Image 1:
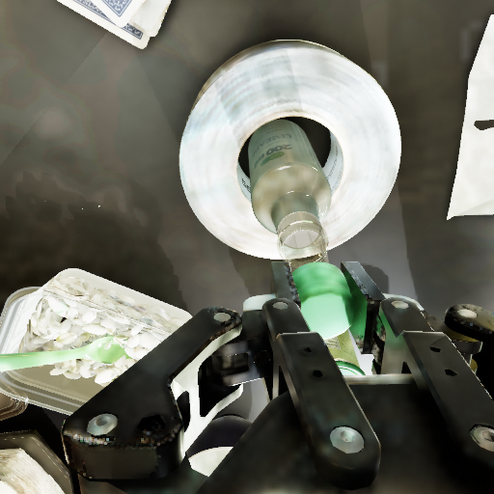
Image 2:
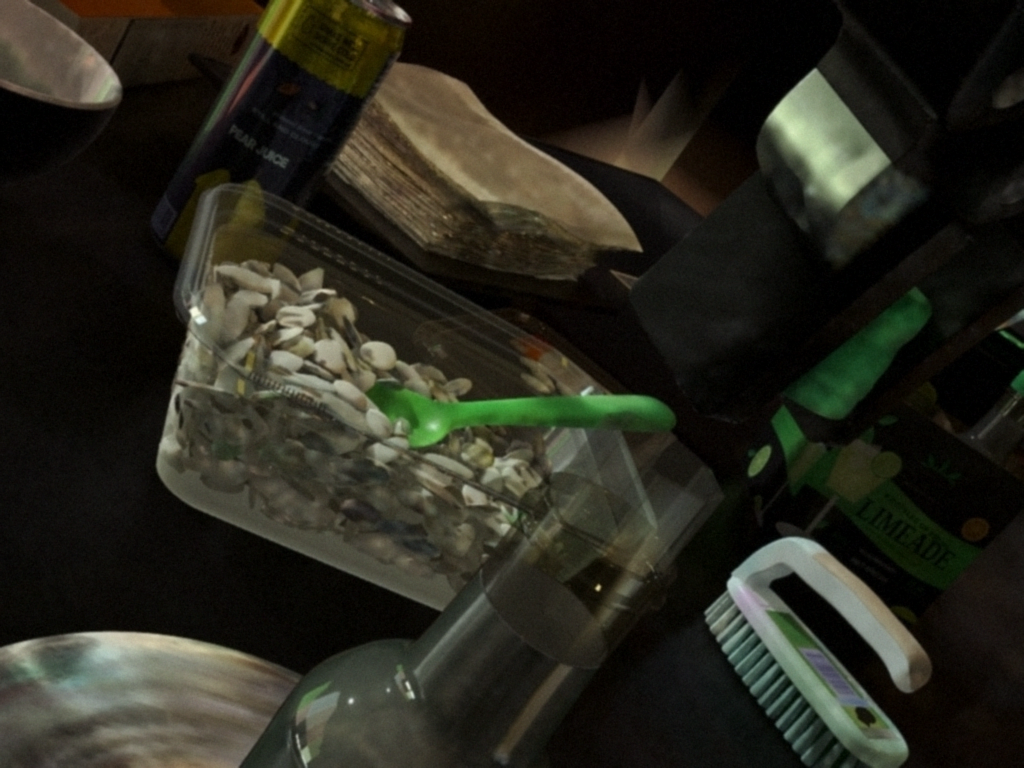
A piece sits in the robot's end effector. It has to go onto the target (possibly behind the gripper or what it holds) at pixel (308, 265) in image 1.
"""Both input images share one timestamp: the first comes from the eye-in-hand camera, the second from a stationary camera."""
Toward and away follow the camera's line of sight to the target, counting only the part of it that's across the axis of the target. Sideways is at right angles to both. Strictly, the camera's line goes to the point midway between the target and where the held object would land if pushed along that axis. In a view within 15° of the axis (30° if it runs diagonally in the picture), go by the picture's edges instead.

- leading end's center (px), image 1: (315, 286)
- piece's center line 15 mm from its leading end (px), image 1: (321, 310)
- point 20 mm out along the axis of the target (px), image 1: (315, 292)
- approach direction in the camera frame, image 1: [-0.02, -0.54, 0.84]
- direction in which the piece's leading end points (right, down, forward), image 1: [-0.03, -0.53, 0.85]
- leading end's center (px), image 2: (768, 359)
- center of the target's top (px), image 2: (666, 454)
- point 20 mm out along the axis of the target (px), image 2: (752, 344)
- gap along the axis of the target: 19.9 mm
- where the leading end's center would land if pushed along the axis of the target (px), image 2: (681, 470)
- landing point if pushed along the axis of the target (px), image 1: (308, 259)
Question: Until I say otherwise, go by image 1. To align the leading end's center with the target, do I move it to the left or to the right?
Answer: left
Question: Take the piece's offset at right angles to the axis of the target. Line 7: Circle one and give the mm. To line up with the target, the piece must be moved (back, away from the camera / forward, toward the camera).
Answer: Back, away from the camera, 3.2 mm
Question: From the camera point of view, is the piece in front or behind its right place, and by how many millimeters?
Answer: In front, 3.2 mm
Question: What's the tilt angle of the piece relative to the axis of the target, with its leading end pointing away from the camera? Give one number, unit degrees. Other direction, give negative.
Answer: 1
